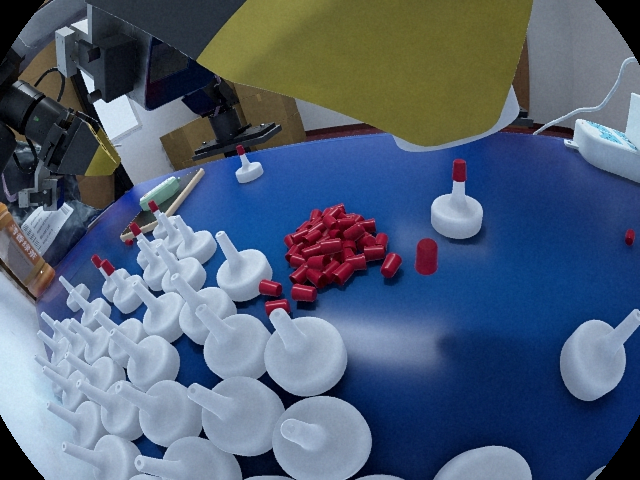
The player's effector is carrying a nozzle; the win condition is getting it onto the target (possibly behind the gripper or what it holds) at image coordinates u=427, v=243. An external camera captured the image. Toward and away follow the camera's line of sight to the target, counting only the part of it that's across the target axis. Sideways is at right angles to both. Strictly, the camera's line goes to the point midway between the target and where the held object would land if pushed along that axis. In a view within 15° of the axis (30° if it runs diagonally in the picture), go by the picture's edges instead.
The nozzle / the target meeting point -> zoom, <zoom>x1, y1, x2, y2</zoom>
<zoom>310, 20, 580, 290</zoom>
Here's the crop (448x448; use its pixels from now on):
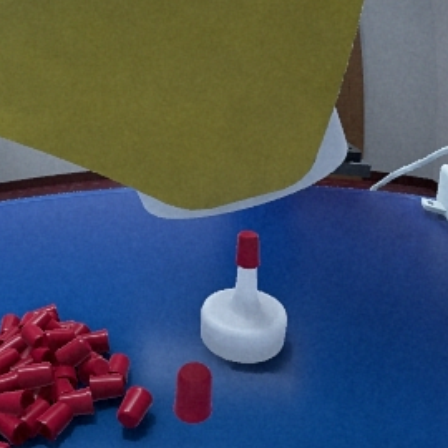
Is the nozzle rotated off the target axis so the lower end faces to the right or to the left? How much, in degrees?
18° right
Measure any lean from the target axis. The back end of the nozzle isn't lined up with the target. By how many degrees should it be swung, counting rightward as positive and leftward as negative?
+18°
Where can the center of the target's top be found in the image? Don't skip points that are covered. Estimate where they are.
(194, 371)
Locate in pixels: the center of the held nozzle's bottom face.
(243, 168)
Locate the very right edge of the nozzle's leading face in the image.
(343, 141)
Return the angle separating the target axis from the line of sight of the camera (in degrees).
48
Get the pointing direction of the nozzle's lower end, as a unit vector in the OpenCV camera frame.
[0.52, 0.74, 0.44]
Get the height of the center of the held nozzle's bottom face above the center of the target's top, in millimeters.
39
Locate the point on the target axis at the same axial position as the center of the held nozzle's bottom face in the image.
(189, 168)
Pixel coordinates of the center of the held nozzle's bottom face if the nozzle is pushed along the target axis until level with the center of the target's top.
(234, 373)
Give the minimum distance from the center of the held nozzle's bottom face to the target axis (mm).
8
